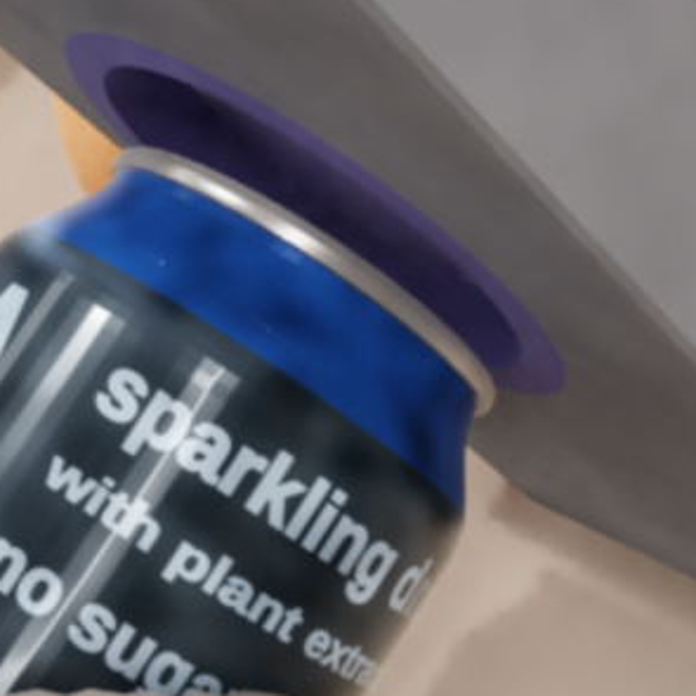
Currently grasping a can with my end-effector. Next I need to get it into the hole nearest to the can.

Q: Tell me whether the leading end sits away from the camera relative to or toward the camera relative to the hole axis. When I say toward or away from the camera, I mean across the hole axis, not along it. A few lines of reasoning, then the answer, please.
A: Leading end at (306, 276), hole at (307, 225)
Gap along the axis ≈ 4.4 mm
Pushed straight in, it lands at (326, 247)
Its miss has a component of 6.7 px away from the camera
Scale that way ≈ 1.7 px/mm
Offset = 6.7 / 1.7 = 3.9 mm
Answer: away
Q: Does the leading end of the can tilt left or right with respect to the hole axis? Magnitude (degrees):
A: left, 1°
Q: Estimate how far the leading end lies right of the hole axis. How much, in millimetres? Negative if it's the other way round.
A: 3.4
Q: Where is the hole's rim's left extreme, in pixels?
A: (103, 83)
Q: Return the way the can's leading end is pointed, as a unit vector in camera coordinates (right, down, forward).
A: [0.55, -0.83, 0.13]
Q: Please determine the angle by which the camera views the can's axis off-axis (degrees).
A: 80°
